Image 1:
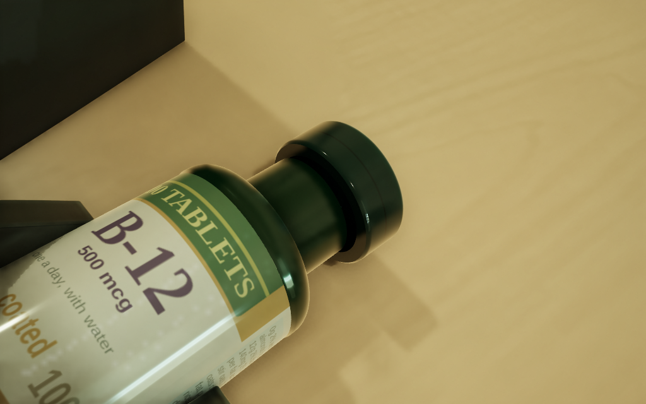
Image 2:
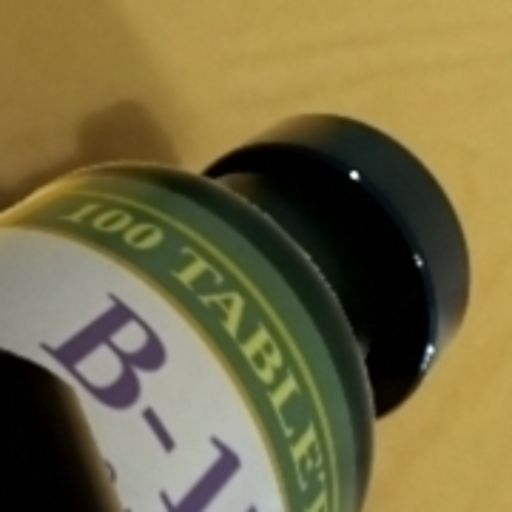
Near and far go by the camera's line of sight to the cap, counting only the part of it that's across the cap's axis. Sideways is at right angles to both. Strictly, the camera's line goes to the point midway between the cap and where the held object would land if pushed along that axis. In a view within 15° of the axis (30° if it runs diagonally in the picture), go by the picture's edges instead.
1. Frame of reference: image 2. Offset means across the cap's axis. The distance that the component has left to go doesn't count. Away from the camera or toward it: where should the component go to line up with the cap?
Toward it
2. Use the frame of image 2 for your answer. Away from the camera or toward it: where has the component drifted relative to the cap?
Away from it
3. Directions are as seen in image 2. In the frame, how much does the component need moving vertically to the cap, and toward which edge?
2.5 mm, toward the bottom edge
